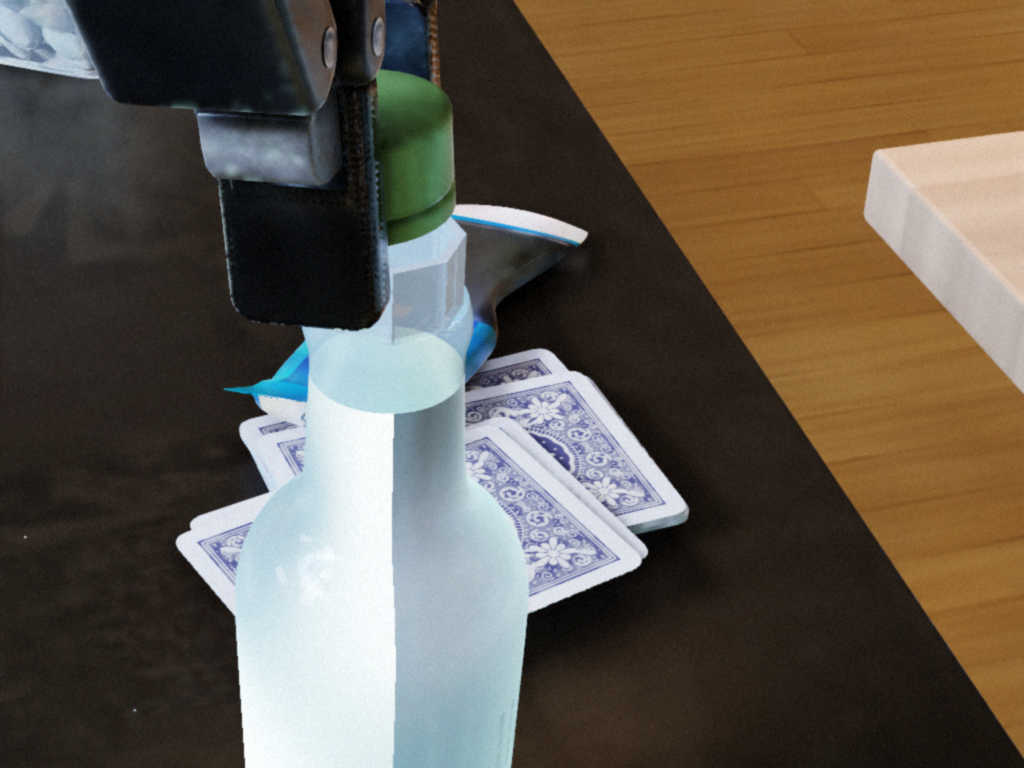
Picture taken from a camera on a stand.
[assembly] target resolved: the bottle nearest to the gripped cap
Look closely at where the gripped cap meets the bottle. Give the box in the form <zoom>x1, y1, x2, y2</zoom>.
<zoom>150, 0, 550, 400</zoom>
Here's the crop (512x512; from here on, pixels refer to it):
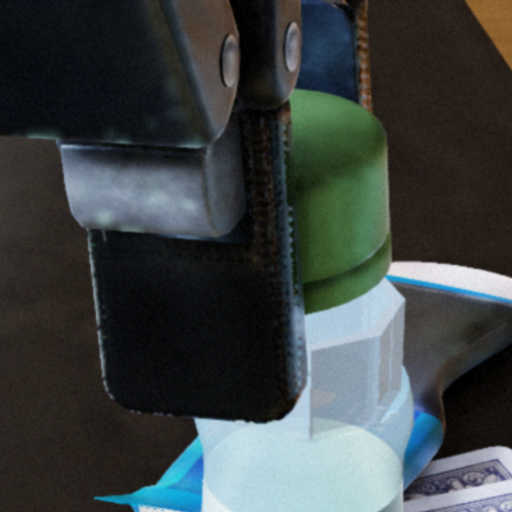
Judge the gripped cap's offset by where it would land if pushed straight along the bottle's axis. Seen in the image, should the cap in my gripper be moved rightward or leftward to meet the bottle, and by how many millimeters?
Rightward, 4.3 mm
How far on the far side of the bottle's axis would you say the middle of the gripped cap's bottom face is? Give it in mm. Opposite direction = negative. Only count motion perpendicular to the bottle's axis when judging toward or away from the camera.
-1.5
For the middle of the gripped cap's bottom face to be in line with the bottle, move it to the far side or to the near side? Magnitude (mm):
far side, 1.5 mm
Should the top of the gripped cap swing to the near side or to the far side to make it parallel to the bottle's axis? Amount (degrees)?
near side, 4°
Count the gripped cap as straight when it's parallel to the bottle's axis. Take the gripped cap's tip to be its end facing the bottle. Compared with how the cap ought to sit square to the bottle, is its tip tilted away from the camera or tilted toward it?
Toward it
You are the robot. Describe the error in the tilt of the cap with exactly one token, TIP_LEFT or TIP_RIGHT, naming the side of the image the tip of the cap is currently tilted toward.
TIP_RIGHT
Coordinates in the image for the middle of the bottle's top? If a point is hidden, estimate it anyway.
[307, 299]
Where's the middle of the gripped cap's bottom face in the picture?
[270, 263]
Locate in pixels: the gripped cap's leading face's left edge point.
[148, 267]
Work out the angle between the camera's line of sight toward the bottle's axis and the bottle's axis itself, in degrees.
59°
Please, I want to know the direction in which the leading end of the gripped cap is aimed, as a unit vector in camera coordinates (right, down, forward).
[0.02, 0.85, 0.52]
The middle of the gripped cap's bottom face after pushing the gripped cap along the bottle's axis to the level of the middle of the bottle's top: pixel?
[270, 304]
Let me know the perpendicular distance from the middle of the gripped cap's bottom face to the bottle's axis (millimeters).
4.5 mm
